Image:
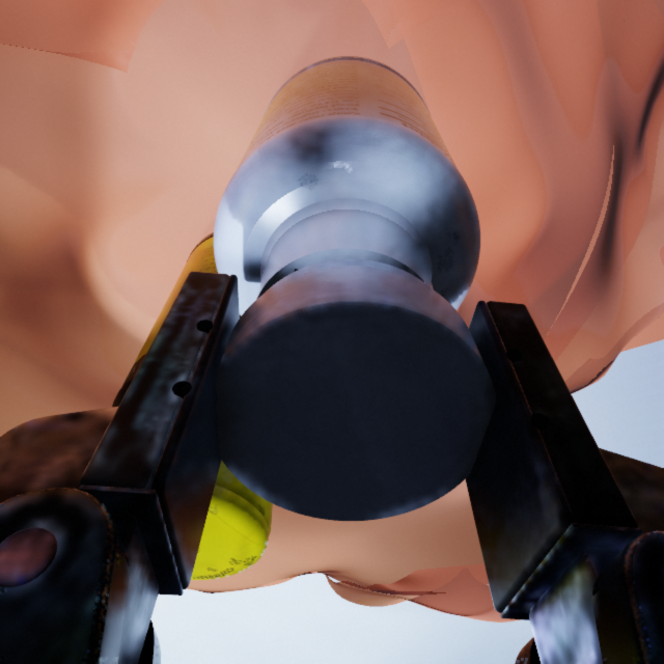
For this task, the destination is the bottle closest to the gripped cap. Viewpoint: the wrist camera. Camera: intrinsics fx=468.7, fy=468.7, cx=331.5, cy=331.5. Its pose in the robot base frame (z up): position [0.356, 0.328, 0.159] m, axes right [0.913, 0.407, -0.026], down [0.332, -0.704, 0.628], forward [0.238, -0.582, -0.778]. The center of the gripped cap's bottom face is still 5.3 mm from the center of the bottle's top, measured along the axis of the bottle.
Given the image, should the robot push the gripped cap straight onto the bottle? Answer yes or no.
No. Tilt the gripped cap's back end 7.5° farther from the camera, pivoting on its leading end. Move the gripped cap 2.2 mm closer to the camera. Then slide it straight on.

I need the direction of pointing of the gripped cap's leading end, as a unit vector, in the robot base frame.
[0.04, -0.12, -0.99]

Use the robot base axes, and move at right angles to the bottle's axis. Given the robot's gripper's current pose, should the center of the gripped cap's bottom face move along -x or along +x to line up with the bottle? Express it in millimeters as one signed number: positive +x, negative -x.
-1.5

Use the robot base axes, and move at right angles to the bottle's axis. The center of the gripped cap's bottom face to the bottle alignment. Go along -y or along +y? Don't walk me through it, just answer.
+y

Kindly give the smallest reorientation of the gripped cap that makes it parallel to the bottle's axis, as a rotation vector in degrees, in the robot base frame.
[7, 3, 0]
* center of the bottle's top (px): (345, 330)
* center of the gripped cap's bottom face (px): (349, 361)
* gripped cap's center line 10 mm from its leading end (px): (350, 399)
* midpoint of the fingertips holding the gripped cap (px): (350, 334)
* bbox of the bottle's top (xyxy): [252, 247, 440, 395]
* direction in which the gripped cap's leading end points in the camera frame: [0.01, -0.52, 0.85]
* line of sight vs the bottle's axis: 38.8°
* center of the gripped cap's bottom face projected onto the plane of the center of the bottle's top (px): (349, 340)
